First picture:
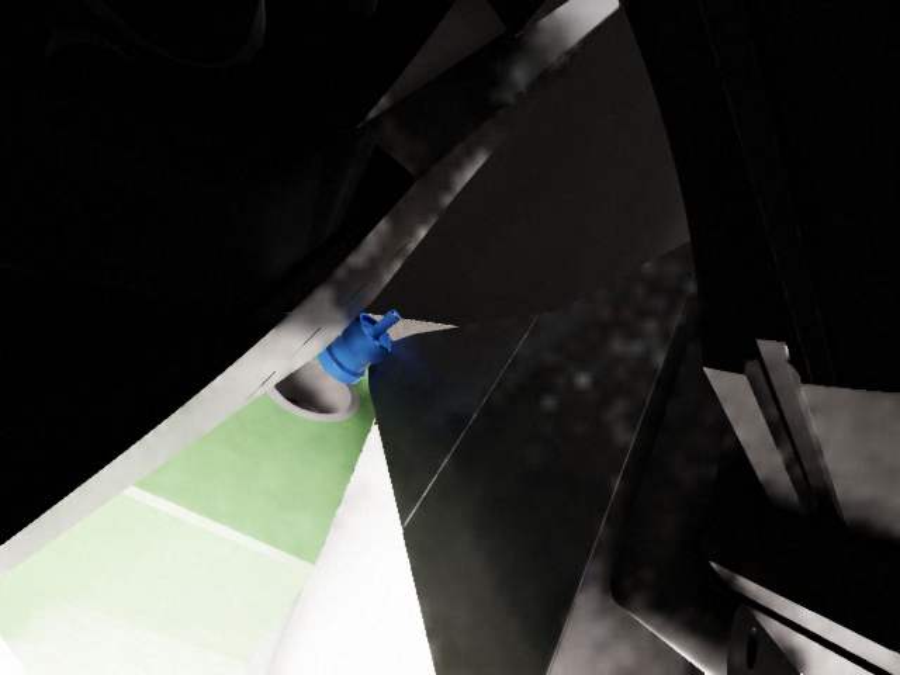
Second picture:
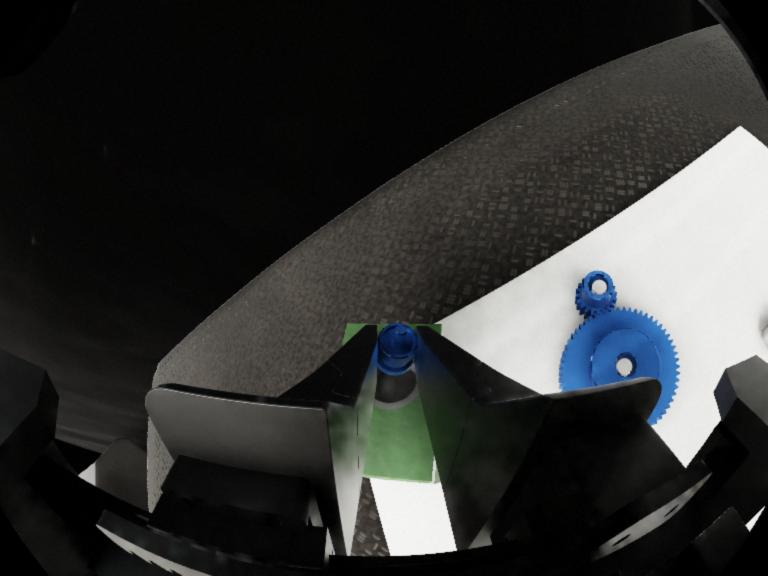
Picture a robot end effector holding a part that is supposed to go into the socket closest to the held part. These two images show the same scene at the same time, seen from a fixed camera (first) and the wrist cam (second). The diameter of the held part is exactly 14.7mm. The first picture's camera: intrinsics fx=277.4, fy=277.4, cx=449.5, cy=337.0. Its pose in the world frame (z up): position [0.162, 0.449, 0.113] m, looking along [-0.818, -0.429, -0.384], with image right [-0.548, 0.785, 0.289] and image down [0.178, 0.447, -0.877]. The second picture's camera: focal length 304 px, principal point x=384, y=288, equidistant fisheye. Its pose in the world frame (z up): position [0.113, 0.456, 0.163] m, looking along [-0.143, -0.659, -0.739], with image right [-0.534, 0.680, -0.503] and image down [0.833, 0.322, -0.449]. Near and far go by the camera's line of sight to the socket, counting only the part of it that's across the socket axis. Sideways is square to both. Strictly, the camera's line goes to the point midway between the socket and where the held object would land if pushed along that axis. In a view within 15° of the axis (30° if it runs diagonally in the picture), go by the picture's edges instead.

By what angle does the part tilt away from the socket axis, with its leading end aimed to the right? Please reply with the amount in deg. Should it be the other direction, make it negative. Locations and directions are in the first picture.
-15.3
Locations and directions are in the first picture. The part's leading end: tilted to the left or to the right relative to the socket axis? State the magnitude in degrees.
left, 15.3°
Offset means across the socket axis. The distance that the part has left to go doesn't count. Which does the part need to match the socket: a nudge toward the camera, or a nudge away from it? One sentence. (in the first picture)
It needs a nudge toward the camera.
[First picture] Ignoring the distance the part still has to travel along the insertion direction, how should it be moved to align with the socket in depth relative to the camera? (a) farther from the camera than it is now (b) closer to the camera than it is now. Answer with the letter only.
b
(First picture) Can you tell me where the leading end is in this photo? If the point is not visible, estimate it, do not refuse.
x=338, y=364
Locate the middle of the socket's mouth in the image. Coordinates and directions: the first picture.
x=314, y=385
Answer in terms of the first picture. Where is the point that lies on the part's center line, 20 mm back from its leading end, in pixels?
x=390, y=319
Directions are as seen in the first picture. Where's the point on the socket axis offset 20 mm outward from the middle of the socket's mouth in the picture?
x=352, y=324
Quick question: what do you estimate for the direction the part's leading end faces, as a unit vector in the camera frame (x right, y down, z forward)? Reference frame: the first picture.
[-0.77, 0.62, 0.15]
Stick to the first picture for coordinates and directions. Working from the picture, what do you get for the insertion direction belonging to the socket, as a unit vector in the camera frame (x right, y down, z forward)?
[-0.57, 0.80, 0.20]
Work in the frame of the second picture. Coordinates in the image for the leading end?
x=393, y=357
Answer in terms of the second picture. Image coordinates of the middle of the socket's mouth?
x=390, y=377
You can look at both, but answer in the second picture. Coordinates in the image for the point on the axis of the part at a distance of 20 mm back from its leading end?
x=400, y=333
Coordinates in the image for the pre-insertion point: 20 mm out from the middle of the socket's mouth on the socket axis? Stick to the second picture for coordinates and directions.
x=380, y=355
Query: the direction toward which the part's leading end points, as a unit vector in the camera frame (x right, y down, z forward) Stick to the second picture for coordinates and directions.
[-0.07, 0.59, 0.81]
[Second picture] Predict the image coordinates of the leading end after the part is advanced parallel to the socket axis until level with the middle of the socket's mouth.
x=396, y=363
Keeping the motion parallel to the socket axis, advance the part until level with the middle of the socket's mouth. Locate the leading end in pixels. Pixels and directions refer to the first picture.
x=328, y=379
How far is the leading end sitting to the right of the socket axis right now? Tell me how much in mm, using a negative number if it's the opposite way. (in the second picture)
+4.2
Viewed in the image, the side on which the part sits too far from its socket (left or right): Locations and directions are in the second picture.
Right
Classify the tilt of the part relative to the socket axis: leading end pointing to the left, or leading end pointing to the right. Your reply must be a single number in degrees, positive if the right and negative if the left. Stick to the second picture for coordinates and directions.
-13.5
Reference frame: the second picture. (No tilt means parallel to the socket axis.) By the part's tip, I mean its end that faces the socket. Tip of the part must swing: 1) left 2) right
2
